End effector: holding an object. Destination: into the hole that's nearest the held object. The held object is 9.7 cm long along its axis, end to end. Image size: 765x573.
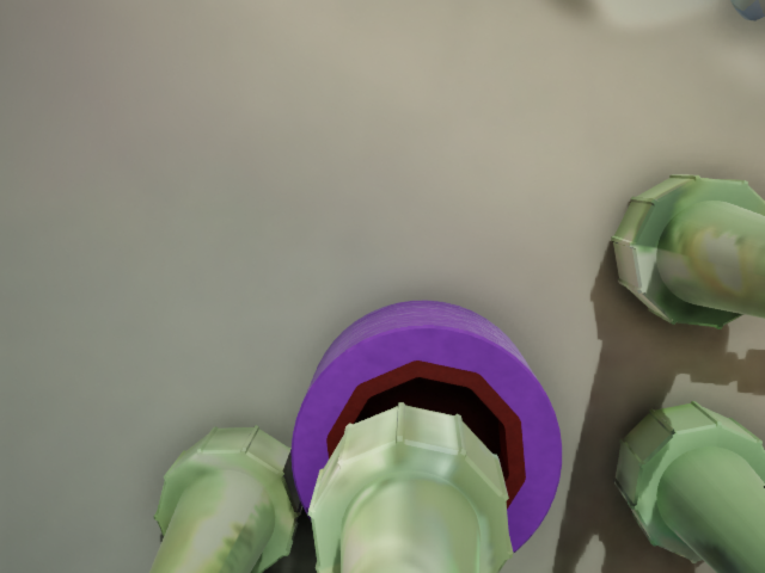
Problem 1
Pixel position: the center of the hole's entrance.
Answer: [426, 458]
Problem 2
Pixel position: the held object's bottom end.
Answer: [411, 489]
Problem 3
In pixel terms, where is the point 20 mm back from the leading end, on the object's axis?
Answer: [410, 551]
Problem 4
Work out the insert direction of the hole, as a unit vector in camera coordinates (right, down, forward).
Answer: [0.02, -0.15, 0.99]
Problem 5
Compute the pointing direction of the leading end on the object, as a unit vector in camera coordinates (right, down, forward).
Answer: [0.04, -0.20, 0.98]
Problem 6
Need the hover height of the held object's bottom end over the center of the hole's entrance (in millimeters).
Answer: 18.6 mm
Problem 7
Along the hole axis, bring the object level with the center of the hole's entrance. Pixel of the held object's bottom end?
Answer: [409, 451]
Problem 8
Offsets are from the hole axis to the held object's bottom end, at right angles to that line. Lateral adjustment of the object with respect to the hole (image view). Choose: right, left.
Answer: Right
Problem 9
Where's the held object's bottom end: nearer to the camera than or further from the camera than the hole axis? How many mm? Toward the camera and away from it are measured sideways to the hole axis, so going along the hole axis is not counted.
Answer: nearer, 1.7 mm
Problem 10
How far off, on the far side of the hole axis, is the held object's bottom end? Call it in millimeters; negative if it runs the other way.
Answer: -1.7
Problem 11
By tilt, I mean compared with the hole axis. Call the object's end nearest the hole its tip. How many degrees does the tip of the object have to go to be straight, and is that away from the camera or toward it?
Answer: 2.7°, away from the camera
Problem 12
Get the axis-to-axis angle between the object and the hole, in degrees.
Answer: 2.9 degrees
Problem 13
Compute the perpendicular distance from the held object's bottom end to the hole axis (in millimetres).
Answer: 3.6 mm
